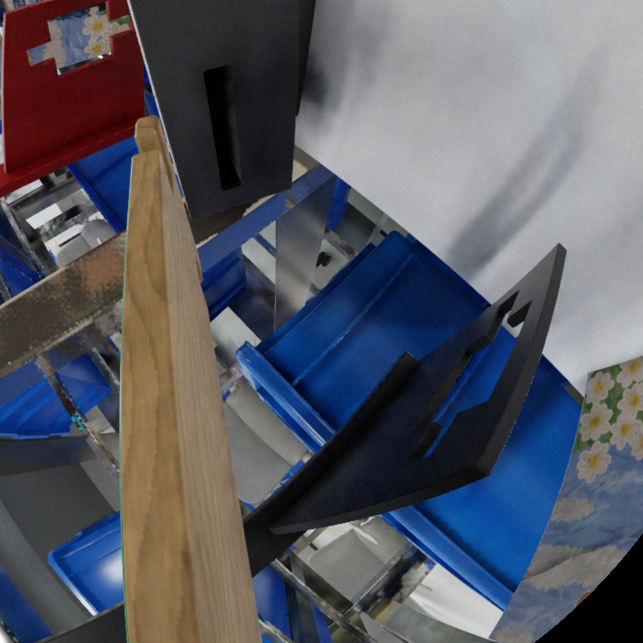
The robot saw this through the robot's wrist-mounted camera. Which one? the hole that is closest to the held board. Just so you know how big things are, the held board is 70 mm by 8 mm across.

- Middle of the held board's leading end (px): [171, 199]
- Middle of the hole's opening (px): [225, 137]
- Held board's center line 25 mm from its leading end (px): [175, 242]
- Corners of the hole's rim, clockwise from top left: [202, 71], [230, 64], [242, 185], [222, 191]
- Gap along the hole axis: 26.1 mm
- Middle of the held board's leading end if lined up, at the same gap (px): [246, 181]
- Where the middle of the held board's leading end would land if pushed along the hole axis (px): [158, 152]

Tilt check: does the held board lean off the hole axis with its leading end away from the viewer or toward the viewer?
Away

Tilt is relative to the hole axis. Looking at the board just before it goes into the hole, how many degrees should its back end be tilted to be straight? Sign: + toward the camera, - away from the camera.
-18°

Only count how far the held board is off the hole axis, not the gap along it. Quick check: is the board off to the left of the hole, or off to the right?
It's off to the left.

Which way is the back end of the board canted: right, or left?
It's canted left.

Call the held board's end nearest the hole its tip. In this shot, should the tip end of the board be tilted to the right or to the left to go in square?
It should be tilted to the left.
